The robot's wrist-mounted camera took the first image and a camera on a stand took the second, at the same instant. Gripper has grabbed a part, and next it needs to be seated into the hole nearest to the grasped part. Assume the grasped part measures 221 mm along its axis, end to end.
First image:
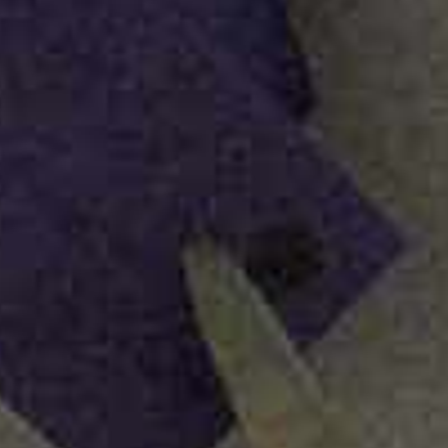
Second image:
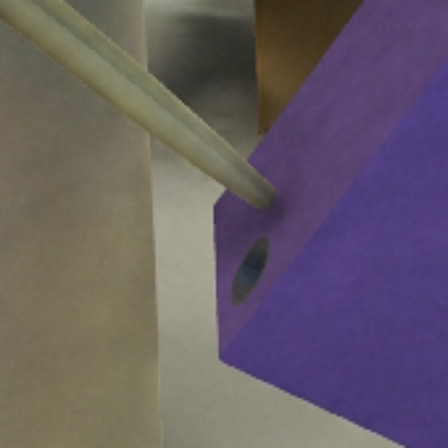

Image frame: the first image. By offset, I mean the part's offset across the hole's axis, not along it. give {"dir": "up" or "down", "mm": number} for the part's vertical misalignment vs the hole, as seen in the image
{"dir": "up", "mm": 2}
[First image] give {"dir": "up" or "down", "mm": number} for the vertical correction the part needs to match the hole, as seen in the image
{"dir": "down", "mm": 2}
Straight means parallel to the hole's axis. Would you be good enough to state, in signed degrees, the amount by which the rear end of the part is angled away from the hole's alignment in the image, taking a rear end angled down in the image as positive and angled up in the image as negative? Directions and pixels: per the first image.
-5°
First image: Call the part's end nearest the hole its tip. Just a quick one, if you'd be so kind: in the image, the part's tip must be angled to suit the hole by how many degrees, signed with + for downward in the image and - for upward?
-5°
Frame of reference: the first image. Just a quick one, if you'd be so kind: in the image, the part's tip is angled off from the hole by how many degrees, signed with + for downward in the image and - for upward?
+5°
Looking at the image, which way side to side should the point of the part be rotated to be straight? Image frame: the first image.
Left
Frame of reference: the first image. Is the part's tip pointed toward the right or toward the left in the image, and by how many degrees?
Toward the right, 10°
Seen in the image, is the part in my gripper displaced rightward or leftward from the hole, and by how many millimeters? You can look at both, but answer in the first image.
Leftward, 6 mm
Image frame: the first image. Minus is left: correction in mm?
6 mm
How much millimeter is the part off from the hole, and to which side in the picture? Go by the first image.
6 mm to the left
